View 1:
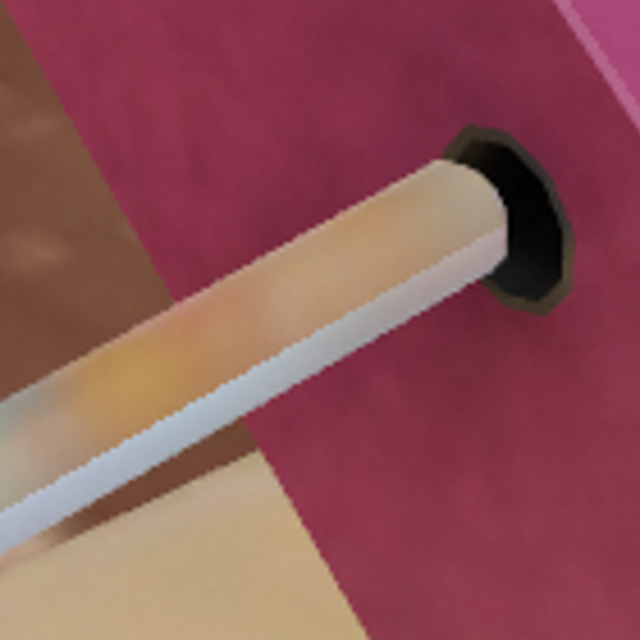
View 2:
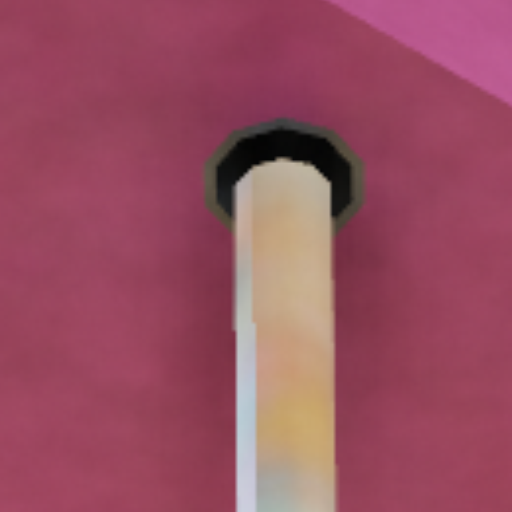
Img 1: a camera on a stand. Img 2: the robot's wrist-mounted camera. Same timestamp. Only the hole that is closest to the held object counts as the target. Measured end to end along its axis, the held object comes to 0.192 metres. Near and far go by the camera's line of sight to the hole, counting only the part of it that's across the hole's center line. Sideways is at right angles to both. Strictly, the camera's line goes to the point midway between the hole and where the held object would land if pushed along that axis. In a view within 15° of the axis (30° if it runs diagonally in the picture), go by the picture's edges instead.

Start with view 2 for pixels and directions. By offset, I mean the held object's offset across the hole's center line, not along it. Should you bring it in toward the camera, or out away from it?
Out away from it

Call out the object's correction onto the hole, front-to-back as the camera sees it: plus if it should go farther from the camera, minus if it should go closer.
+1.6 mm

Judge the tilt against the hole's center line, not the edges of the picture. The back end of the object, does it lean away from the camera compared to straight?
Yes

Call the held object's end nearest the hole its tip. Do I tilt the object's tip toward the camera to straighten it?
No.

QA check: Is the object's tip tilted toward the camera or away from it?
The tip is tilted 6° toward the camera.
